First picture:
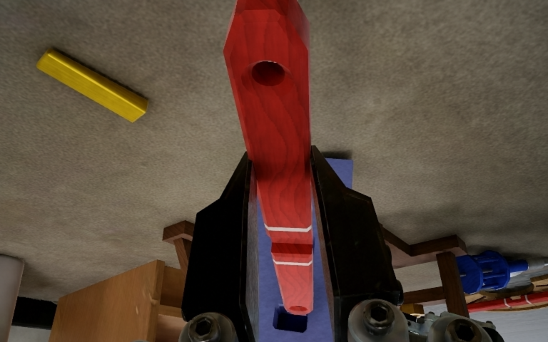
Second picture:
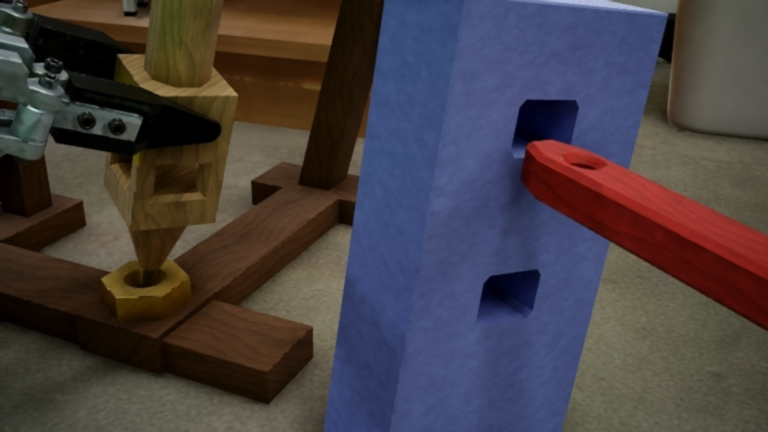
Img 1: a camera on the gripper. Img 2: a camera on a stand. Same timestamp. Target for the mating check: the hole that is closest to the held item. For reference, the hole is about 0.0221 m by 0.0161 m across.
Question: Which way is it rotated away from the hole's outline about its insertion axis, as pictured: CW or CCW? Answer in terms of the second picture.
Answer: CCW
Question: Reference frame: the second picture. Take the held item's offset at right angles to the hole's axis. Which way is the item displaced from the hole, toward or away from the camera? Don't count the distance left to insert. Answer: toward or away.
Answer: toward
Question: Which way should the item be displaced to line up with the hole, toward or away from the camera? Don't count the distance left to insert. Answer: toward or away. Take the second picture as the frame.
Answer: away
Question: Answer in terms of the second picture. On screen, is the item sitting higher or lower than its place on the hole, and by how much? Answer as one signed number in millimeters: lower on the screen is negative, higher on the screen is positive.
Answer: -8.8 mm
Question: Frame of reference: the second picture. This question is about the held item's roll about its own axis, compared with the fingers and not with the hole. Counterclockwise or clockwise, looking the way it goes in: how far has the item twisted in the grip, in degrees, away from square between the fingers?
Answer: clockwise, 8.1 degrees
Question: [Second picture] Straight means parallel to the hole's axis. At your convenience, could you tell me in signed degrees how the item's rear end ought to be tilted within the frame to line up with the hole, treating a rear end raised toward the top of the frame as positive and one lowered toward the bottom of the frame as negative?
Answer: +2.4°
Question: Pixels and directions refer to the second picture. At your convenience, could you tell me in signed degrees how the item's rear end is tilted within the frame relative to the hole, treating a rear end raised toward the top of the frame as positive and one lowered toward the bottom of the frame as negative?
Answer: -2.4°
